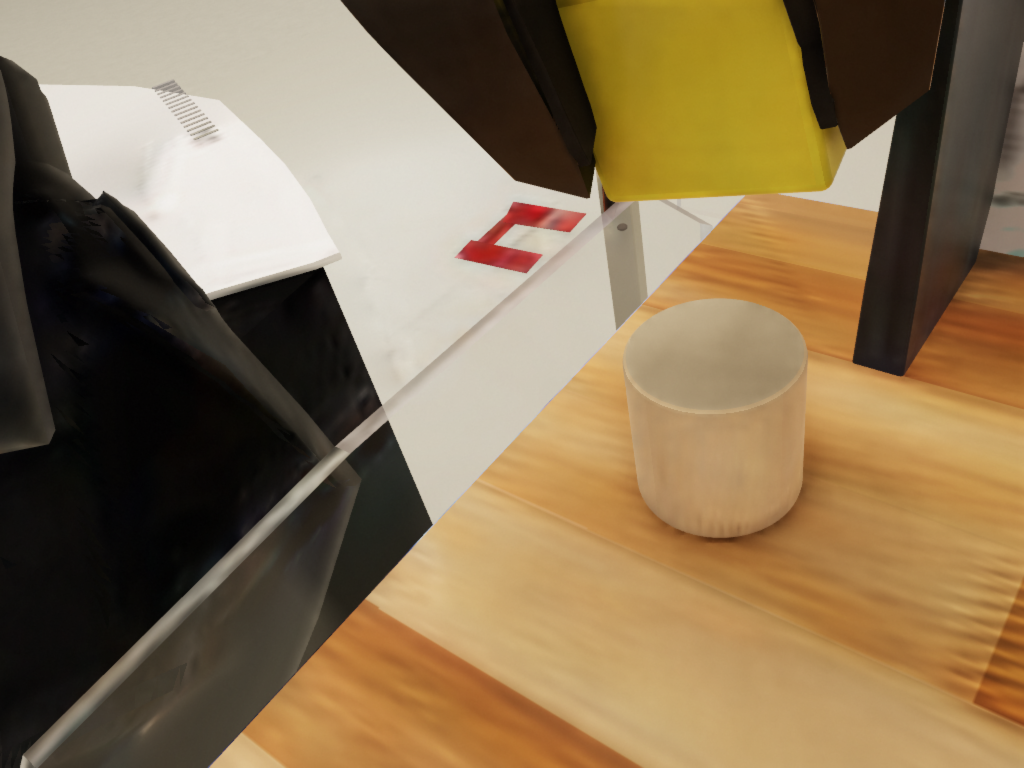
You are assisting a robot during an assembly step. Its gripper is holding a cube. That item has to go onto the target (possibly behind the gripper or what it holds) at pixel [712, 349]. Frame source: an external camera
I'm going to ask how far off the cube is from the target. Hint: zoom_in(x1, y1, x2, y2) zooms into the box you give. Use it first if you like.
zoom_in(424, 0, 1024, 600)
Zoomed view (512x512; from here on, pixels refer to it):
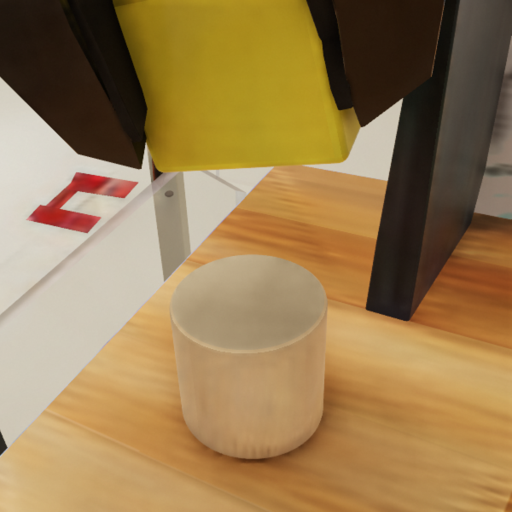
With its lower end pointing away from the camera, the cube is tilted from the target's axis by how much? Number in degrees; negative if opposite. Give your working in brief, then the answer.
Lower end at (276, 112)
10 mm back along its center line: (260, 53)
If it were straight, that would be at (275, 48)
The difference has a component of 1.6 px nearer to the camera
At about 2.79 px/mm, that's 1.6 / 2.79 = 0.6 mm
Its rear end leans asin(0.6 / 10) = 3° that way, so its lower end points further from the camera
So: 3
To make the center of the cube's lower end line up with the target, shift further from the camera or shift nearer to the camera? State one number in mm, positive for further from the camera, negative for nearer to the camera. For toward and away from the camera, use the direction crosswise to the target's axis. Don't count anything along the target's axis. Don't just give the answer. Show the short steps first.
Lower end at (276, 112), target at (246, 298)
Gap along the axis ≈ 37.0 mm
Pushed straight on, it lands at (278, 299)
Its miss has a component of 1.9 px nearer to the camera
Scale that way ≈ 3.45 px/mm
Offset = 1.9 / 3.45 = 0.6 mm
So: 0.6
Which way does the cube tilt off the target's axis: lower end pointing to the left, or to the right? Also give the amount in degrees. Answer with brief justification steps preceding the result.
Lower end at (276, 112)
10 mm back along its center line: (260, 53)
If it were straight, that would be at (275, 48)
The difference has a component of 15.0 px to the left
At about 7.15 px/mm, that's 15.0 / 7.15 = 2.1 mm
Its rear end leans asin(2.1 / 10) = 12° that way, so its lower end points to the right
So: right, 12°
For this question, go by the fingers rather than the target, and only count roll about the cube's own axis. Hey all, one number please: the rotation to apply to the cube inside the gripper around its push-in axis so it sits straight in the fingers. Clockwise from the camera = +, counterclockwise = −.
-13°
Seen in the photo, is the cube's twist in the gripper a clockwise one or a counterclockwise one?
It's a clockwise twist.
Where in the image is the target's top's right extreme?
(328, 295)
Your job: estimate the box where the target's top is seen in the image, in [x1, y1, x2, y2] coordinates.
[168, 252, 327, 350]
